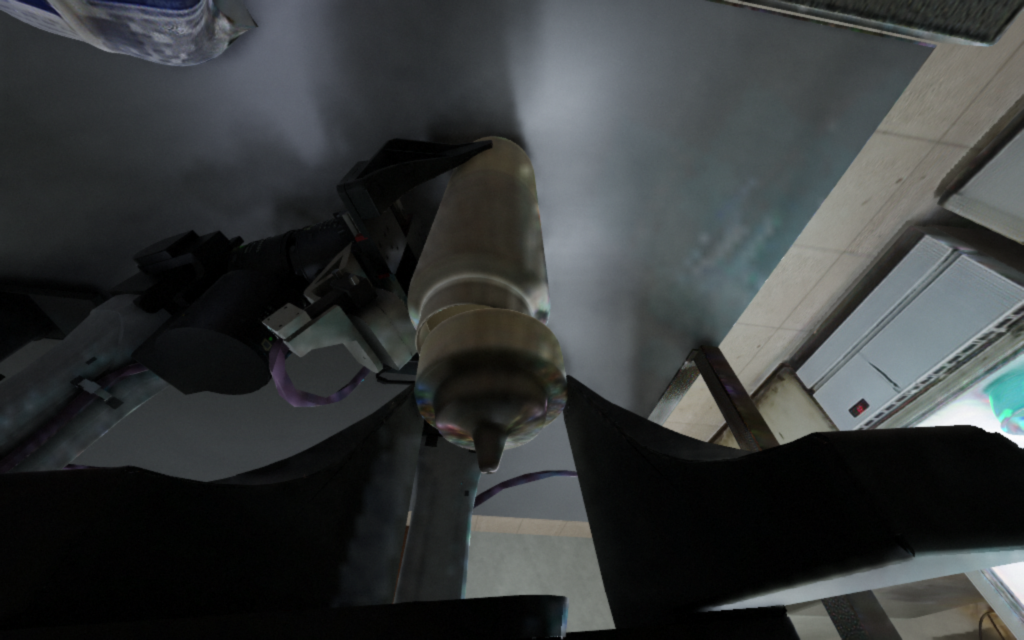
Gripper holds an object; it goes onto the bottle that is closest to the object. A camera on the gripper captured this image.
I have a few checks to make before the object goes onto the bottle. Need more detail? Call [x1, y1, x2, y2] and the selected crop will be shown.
[380, 230, 640, 490]
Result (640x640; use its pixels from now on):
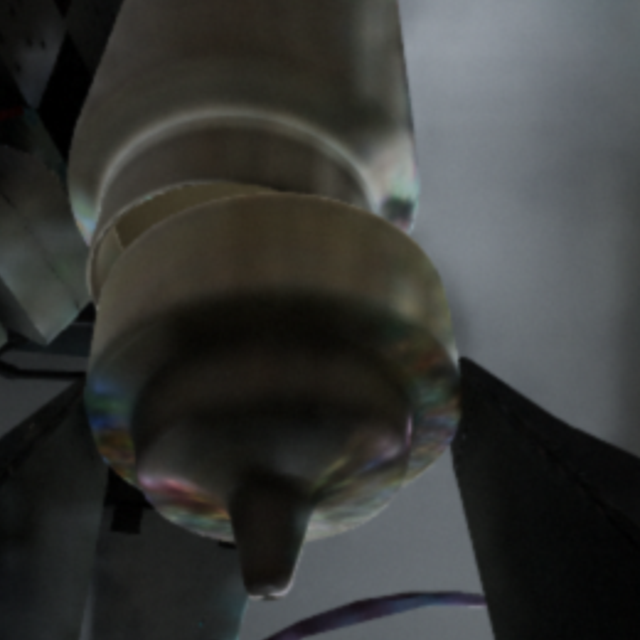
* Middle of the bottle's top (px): (233, 293)
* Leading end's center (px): (275, 323)
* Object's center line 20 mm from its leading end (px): (276, 420)
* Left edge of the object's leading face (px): (98, 315)
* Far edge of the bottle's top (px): (227, 386)
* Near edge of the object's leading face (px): (290, 189)
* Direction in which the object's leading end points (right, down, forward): [-0.05, -0.66, 0.75]
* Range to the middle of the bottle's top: 15.9 cm
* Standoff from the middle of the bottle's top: 9.0 mm
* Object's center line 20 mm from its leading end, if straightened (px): (268, 419)
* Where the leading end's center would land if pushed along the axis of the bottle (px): (277, 285)

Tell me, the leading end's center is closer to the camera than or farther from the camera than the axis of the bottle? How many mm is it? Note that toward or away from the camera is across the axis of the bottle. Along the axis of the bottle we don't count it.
2.8 mm closer

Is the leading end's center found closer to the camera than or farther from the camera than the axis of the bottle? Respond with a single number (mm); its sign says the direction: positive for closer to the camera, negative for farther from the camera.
2.8

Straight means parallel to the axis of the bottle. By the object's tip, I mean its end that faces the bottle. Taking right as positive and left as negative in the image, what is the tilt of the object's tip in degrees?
-3°

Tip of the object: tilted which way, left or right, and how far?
3° to the left

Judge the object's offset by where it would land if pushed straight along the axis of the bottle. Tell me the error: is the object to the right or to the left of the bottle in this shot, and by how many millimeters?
To the right, 7.7 millimeters

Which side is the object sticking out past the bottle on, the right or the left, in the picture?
right
